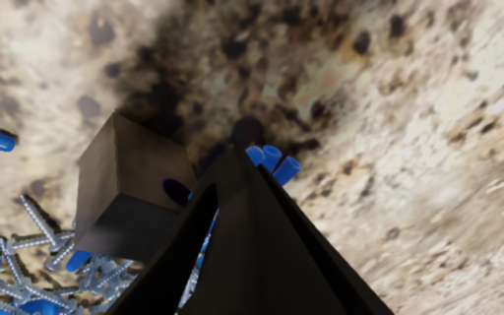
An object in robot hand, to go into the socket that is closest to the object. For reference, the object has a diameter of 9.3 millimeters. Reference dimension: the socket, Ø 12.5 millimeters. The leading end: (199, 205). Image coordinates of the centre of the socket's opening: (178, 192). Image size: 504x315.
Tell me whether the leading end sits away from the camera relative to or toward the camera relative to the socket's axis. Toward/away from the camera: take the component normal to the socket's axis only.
toward

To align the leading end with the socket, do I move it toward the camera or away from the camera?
away

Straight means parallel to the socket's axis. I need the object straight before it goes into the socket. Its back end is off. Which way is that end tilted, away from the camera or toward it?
Toward the camera.

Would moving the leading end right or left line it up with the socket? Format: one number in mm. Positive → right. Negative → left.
-8
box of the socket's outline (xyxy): [163, 179, 193, 206]
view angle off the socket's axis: 61°
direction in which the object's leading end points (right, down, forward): [-0.71, 0.63, 0.30]
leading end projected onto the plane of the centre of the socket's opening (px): (193, 211)
